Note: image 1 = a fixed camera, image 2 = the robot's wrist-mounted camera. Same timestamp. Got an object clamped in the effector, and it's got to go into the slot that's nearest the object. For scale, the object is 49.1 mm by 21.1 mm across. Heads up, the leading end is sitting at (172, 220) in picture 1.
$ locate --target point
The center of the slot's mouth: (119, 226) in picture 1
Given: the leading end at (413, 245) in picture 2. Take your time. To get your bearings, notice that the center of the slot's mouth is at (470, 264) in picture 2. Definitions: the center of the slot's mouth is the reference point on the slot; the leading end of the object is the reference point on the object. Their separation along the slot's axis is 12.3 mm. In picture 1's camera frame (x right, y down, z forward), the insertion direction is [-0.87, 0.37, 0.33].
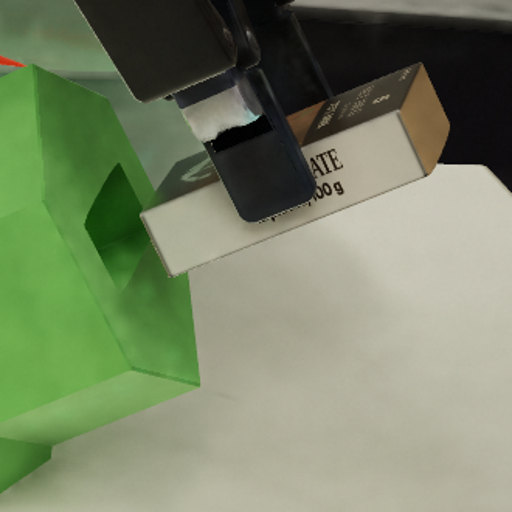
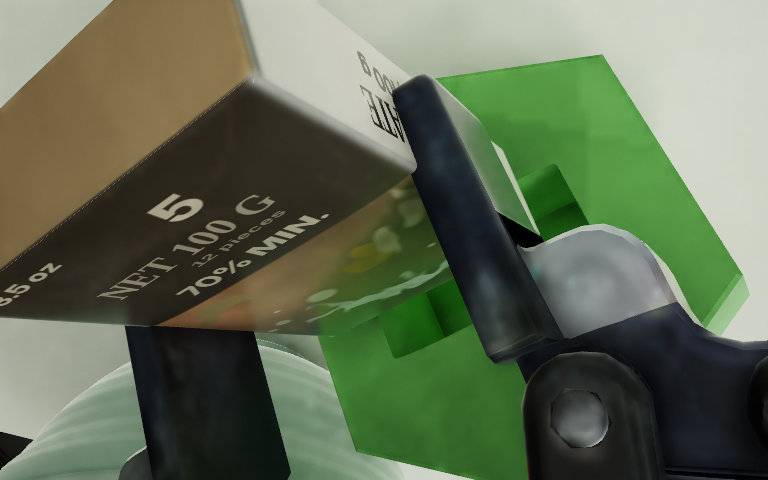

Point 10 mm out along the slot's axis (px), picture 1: (152, 212)
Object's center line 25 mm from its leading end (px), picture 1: (256, 187)
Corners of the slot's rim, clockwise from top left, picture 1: (117, 159), (154, 231), (121, 297), (82, 222)
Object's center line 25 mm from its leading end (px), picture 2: (341, 222)
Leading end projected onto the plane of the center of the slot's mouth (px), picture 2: (440, 253)
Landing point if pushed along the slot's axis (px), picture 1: (132, 237)

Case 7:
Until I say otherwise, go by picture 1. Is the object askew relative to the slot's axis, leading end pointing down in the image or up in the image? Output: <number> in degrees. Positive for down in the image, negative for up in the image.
-1

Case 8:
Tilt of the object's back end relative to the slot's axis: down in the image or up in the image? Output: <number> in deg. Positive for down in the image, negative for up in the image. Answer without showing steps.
1

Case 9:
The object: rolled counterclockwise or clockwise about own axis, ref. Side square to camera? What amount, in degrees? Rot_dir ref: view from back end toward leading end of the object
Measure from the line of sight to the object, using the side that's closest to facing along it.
12° counterclockwise

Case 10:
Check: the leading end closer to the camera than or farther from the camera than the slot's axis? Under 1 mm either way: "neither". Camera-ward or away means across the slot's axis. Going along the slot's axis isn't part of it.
Farther

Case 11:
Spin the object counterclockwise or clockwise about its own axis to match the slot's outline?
Counterclockwise

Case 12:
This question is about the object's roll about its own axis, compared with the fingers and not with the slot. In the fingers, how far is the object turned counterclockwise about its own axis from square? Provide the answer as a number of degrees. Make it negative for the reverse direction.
-2

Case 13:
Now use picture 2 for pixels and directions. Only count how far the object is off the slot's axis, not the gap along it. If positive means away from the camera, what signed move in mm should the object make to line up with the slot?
-8 mm

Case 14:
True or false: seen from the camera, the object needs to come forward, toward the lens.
True
